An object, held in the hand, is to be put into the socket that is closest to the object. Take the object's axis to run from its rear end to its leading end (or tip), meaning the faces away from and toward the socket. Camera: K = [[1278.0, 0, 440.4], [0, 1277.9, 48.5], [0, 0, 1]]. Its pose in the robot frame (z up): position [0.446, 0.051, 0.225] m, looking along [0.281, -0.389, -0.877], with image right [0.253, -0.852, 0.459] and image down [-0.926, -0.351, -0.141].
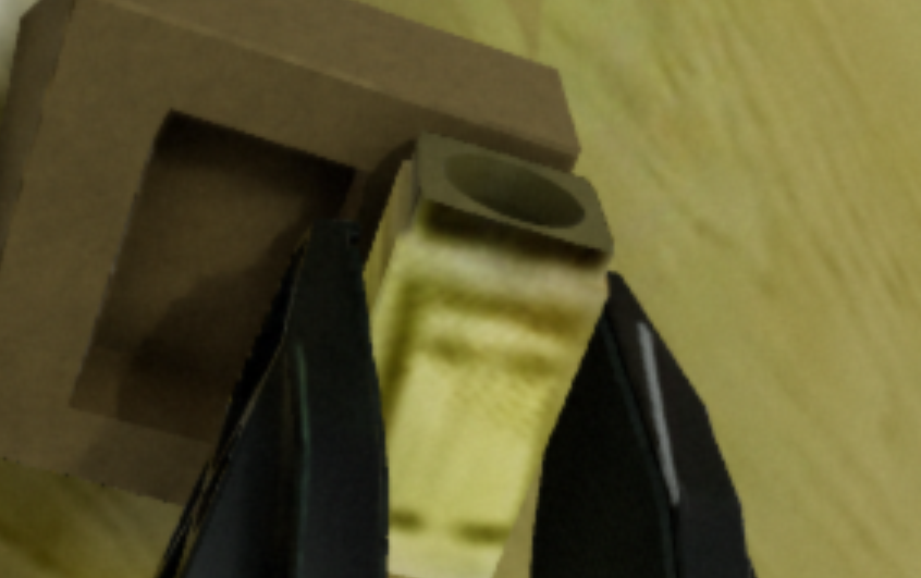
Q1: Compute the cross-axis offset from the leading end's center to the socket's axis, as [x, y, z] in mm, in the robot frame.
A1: [-7.6, 23.0, -11.9]
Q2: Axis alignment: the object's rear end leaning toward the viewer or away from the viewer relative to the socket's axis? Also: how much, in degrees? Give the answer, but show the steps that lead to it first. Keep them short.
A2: If it were straight, the object would be seen about 34° from end-on
It's seen about 28° from end-on
Its rear end leans 34 - 28 = 6° toward the viewer, so its leading end points away from the viewer
So: 6° toward
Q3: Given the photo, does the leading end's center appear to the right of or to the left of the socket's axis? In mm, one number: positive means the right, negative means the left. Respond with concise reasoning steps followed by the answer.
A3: Leading end at (447, 308), socket at (214, 294)
Gap along the axis ≈ 4.2 mm
Pushed straight in, it lands at (445, 287)
Its miss has a component of 230.1 px to the right
Scale that way ≈ 8.59 px/mm
Offset = 230.1 / 8.59 = 26.8 mm
So: +26.8
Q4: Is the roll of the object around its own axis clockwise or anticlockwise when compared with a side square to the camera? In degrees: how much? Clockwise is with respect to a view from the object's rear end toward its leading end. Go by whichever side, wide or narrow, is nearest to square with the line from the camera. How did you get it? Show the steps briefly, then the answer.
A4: Across its leading end, its midline runs from (357, 282) to (534, 332)
Square to the camera, that would run from (354, 318) to (539, 297)
So it's rolled about 24° clockwise
So: 24° clockwise
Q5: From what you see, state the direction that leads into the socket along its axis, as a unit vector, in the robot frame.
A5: [0.60, -0.20, -0.77]
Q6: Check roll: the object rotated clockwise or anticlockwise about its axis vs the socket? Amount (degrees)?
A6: 2° anticlockwise
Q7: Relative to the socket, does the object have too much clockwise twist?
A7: No.
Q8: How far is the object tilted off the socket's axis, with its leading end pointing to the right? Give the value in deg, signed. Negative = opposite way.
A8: 0
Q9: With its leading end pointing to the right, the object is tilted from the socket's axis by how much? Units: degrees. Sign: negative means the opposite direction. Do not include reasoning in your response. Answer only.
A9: 0
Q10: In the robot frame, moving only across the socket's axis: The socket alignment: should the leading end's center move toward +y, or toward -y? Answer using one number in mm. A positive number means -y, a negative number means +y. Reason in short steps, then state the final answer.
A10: Move to the right ≈ -26.8 mm, along [0.19, -0.90, 0.38]
Move away from the viewer ≈ 3.3 mm, along [-0.77, -0.38, -0.51]
y: -26.8 × -0.9 + 3.3 × -0.38 = 22.9 mm
So: -22.9
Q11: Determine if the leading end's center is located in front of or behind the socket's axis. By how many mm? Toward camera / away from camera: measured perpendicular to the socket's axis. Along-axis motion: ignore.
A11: 3.3 mm in front
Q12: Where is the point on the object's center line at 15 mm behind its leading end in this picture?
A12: (454, 378)
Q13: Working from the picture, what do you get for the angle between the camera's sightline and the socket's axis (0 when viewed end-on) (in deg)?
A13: 34
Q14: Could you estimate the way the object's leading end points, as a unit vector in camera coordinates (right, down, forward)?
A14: [-0.05, -0.29, 0.96]
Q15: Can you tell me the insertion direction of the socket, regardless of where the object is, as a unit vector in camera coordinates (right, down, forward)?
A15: [-0.03, -0.38, 0.92]
